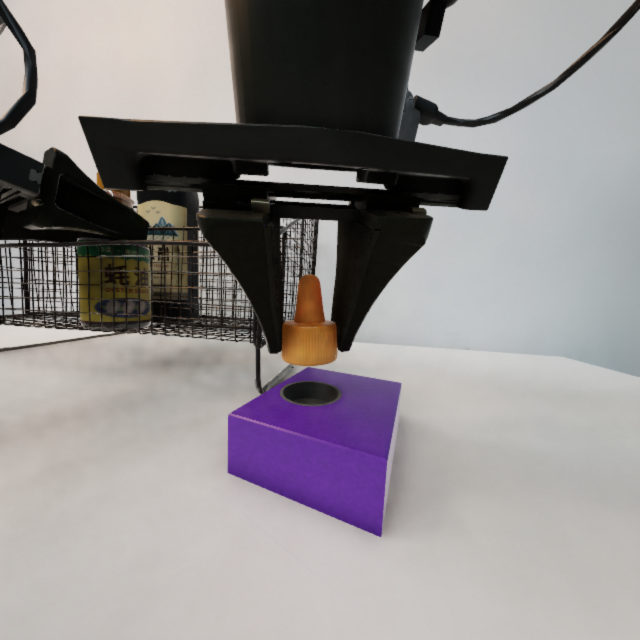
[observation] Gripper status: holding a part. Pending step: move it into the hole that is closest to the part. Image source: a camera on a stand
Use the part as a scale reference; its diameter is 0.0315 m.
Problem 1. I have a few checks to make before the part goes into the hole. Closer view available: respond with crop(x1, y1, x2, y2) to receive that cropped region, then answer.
crop(210, 260, 410, 460)
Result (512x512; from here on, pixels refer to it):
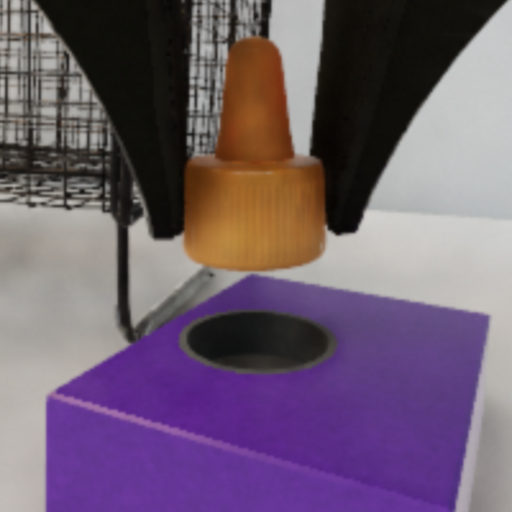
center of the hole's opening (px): [258, 337]
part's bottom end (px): [255, 248]
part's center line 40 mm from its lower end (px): [254, 65]
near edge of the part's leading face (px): [253, 272]
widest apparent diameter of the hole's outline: 142 px
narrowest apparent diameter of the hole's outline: 57 px
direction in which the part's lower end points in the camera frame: [0.00, 0.99, 0.13]
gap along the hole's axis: 20.9 mm
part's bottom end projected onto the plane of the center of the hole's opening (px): [251, 340]
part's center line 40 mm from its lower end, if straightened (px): [262, 66]
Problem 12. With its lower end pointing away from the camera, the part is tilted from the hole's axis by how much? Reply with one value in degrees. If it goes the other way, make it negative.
+2
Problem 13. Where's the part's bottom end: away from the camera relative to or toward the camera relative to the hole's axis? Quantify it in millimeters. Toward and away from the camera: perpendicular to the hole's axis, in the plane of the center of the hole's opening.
toward, 1.7 mm
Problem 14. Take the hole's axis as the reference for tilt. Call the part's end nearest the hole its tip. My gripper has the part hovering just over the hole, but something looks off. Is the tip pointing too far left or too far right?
Too far right.
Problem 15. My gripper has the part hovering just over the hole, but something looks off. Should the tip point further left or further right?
Further left.
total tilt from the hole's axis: 3°
